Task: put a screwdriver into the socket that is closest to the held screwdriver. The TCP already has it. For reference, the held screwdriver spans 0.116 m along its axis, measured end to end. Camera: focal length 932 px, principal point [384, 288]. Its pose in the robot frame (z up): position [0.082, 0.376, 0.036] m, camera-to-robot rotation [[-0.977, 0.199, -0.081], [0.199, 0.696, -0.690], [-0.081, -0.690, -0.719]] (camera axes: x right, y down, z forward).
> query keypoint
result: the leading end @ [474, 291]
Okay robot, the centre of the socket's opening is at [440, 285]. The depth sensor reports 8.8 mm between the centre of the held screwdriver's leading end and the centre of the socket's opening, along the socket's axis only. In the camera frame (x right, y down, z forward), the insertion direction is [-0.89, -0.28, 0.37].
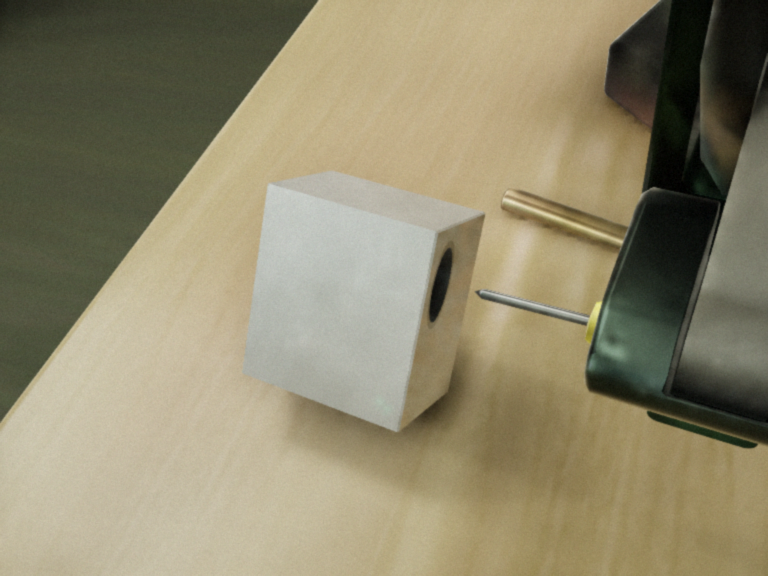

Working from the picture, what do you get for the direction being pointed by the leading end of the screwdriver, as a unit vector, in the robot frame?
[0.78, -0.62, -0.06]
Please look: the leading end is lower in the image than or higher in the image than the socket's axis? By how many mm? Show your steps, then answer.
Leading end at [474, 291], socket at [440, 285]
Gap along the axis ≈ 8.8 mm
Pushed straight in, it lands at [439, 280]
Its miss has a component of 3.8 px up in the image
Scale that way ≈ 4.27 px/mm
Offset = 3.8 / 4.27 = 0.9 mm
Answer: 0.9 mm higher
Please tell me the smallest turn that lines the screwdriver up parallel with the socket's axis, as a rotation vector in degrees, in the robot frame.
[-2, -3, -1]
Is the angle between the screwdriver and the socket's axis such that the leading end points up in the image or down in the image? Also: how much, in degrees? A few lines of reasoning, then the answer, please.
Leading end at [474, 291]
20 mm back along its center line: [557, 312]
If it were straight, that would be at [556, 317]
The difference has a component of 4.1 px up in the image
At about 4.51 px/mm, that's 4.1 / 4.51 = 0.9 mm
Its back end leans asin(0.9 / 20) = 3° that way, so its leading end points down in the image
Answer: 3 deg down
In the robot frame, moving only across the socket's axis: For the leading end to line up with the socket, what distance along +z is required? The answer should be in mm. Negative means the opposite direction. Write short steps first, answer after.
Move down in the image ≈ 0.9 mm, along [0.48, 0.59, -0.65]
Move farther from the camera ≈ 2.1 mm, along [-0.41, -0.51, -0.76]
z: 0.9 × -0.65 + 2.1 × -0.76 = -2.2 mm
Answer: -2.2
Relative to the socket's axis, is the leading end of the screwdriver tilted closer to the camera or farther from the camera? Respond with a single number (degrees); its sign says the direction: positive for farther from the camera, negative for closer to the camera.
+2
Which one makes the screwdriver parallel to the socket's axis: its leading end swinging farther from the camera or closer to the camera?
Closer
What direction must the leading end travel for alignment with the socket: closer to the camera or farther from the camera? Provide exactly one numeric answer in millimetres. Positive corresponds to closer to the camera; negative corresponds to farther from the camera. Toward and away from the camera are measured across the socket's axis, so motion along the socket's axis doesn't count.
-2.1
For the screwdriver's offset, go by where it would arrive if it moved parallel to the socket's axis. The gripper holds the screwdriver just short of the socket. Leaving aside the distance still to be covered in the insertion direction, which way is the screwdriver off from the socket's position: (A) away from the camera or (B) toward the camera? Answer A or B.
B
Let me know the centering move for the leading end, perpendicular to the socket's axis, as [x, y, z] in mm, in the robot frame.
[-0.4, -0.5, -2.2]
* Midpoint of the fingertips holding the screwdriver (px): [711, 389]
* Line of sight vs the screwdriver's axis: 72 deg
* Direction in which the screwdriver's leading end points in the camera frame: [-0.88, -0.23, 0.40]
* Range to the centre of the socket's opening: 22.0 cm
